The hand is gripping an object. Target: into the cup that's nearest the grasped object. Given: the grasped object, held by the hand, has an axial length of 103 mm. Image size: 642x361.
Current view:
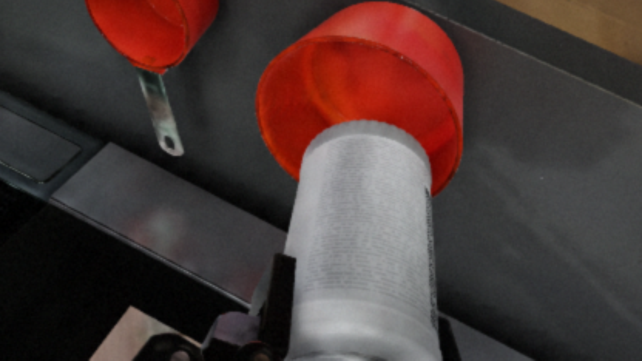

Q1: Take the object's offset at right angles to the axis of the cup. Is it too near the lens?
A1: No

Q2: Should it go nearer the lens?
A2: Yes

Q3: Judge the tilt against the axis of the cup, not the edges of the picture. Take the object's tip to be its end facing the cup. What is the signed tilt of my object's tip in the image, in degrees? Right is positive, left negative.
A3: -13°

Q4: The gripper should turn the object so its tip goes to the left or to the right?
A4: So the tip goes to the right.

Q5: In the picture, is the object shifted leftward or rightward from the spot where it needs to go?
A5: It's shifted rightward.

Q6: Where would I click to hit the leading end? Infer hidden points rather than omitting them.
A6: [366, 165]

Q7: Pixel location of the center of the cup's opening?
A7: [352, 134]

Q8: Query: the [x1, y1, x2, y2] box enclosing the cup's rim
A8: [259, 41, 456, 210]

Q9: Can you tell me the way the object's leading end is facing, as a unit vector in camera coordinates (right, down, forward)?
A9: [0.12, -0.64, 0.76]

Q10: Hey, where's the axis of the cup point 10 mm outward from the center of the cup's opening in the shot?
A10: [344, 149]

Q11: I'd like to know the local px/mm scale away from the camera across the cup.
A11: 1.7

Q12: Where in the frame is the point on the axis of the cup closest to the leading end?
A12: [344, 148]

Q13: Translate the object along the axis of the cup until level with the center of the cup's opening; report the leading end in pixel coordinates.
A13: [372, 150]
